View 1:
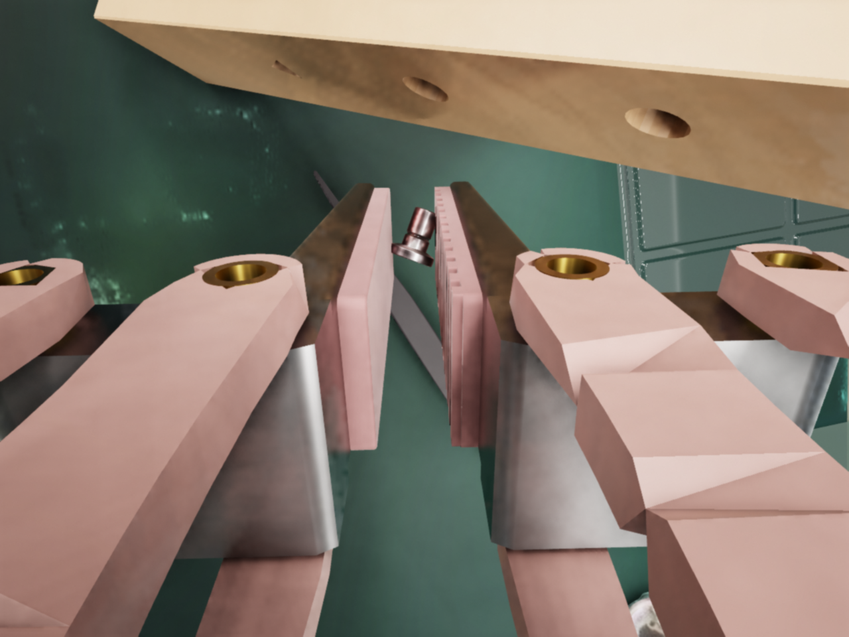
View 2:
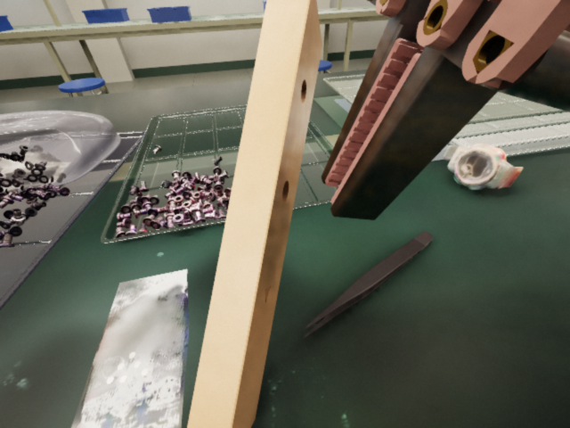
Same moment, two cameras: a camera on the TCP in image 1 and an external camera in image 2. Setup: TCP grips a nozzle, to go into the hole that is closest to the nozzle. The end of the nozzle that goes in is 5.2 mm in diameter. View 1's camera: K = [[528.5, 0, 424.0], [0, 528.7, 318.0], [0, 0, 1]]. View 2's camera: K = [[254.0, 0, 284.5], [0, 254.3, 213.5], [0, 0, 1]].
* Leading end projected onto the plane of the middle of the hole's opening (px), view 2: (291, 182)
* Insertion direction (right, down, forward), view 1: [0.37, -0.93, -0.08]
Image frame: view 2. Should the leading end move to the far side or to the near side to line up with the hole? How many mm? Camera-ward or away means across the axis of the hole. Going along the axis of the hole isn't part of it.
Near side, 8.1 mm
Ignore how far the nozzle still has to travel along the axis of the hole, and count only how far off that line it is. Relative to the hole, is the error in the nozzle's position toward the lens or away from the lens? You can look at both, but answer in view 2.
Away from the lens
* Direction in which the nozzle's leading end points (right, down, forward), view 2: [-0.96, -0.17, 0.21]
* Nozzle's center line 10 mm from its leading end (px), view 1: (410, 258)
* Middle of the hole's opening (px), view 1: (425, 89)
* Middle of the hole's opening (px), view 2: (285, 191)
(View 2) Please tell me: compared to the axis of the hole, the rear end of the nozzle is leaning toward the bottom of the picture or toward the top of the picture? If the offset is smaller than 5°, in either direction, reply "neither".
neither
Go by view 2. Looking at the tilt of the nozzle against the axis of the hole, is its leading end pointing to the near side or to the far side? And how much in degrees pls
Near side, 2°
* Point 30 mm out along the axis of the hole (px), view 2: (357, 202)
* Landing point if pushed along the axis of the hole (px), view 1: (466, 111)
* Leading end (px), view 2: (336, 189)
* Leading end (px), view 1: (427, 211)
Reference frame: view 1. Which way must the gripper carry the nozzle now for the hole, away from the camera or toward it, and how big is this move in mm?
Toward the camera, 2.5 mm.
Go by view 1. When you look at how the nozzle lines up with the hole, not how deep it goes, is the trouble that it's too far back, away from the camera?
Yes
